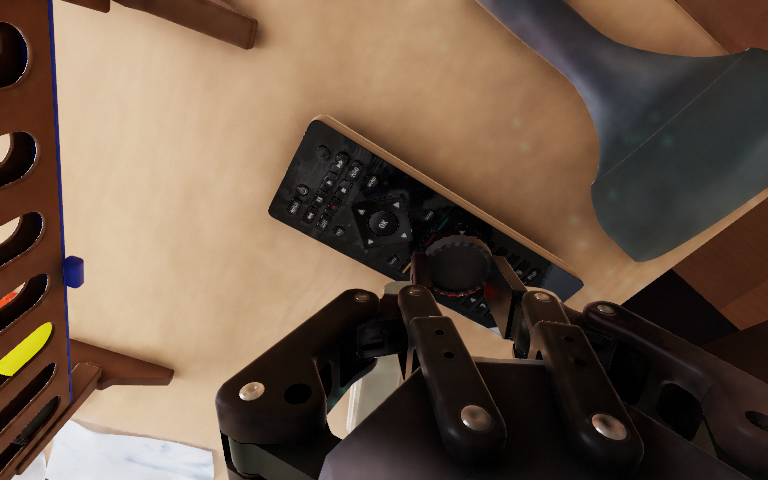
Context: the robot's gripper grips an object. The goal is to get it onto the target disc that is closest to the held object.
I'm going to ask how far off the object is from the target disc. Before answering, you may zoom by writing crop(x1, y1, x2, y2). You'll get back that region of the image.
crop(350, 170, 520, 340)
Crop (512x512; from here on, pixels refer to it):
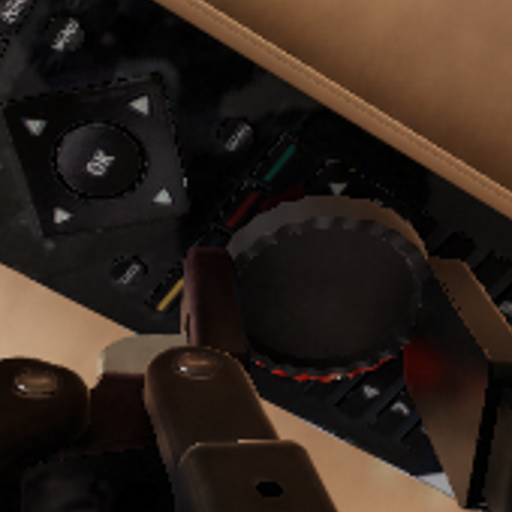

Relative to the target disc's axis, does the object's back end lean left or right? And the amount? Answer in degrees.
Left, 1.8°

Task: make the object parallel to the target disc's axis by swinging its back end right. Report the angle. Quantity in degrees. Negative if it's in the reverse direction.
1.8

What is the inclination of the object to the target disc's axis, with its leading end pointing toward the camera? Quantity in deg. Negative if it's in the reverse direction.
4.6

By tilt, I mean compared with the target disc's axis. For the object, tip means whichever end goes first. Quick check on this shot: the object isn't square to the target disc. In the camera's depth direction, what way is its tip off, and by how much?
Toward the camera, 4.6°

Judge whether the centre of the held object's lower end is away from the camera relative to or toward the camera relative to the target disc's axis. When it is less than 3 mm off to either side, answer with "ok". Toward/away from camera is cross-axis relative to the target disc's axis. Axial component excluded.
Toward

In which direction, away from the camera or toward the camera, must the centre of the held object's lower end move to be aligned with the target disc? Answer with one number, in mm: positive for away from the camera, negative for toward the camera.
9

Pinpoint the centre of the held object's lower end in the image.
[320, 276]

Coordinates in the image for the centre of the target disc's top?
[326, 307]

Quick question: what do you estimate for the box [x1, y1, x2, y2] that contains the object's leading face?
[215, 192, 427, 351]

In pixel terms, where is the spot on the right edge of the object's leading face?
[426, 257]

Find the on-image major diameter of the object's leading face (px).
213 px

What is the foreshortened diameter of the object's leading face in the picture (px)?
158 px

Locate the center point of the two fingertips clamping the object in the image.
[316, 306]

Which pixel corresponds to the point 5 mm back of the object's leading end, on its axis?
[323, 297]

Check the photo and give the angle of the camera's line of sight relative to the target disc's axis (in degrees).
38.0°

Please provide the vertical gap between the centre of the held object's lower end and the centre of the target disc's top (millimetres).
4 mm

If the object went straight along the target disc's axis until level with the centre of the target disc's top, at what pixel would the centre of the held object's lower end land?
[316, 262]
